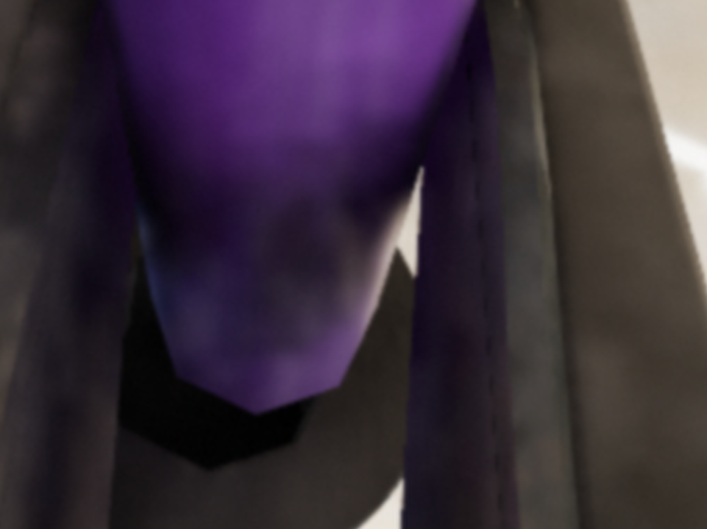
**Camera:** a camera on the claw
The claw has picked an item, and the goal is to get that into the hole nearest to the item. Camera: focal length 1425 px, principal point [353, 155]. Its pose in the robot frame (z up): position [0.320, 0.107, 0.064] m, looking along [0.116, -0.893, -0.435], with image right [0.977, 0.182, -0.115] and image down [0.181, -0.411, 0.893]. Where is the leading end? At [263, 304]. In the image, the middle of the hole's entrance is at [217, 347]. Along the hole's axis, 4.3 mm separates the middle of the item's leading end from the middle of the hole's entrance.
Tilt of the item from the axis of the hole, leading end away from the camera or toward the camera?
away
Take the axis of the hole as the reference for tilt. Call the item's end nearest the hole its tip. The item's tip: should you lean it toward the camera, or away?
toward
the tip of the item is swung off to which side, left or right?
right
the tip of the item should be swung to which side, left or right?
left
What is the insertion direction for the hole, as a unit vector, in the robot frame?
[0.00, -1.00, 0.00]
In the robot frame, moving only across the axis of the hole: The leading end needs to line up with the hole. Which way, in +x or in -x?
-x
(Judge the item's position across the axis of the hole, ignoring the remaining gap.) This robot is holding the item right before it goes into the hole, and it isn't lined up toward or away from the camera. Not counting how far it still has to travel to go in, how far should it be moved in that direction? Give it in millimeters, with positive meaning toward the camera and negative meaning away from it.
+2.6 mm
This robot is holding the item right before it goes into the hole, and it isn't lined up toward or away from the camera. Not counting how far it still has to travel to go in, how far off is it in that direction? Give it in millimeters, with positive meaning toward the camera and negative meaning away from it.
-2.6 mm
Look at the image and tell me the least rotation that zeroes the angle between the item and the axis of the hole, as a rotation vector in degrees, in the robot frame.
[-3, 0, -6]
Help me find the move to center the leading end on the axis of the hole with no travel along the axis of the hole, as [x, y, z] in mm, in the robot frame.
[-2.4, 0.0, 2.1]
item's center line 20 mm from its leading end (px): [270, 200]
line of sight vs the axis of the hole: 18°
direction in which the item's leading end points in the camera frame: [-0.08, 0.38, 0.92]
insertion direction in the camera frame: [-0.18, 0.41, 0.89]
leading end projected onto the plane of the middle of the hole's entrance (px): [255, 324]
